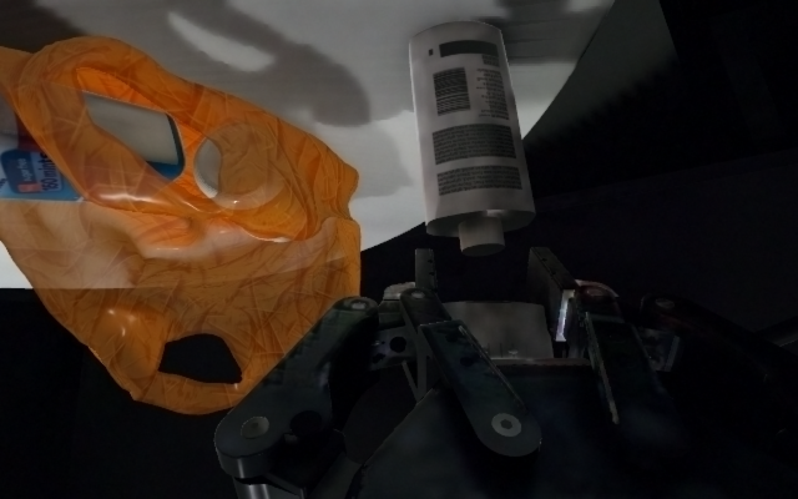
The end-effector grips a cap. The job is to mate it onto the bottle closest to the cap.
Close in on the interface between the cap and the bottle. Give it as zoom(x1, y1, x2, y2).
zoom(410, 230, 590, 410)
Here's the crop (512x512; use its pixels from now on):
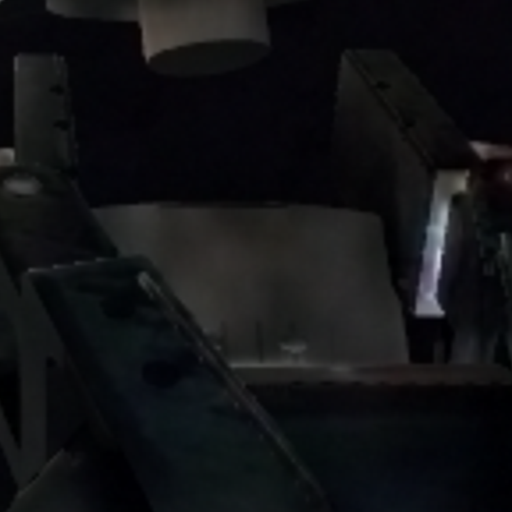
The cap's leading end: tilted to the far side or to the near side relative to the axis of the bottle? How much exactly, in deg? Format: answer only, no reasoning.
Far side, 9 deg
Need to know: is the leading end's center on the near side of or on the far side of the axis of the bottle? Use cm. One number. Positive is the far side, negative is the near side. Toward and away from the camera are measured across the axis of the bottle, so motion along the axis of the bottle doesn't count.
0.0
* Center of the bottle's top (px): (208, 58)
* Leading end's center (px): (213, 232)
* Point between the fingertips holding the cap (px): (195, 109)
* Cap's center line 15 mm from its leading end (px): (221, 340)
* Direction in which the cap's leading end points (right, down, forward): [0.02, -0.91, 0.42]
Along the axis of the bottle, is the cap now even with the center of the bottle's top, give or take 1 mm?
No
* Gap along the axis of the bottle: 2.5 cm
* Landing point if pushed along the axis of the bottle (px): (189, 61)
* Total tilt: 9 deg
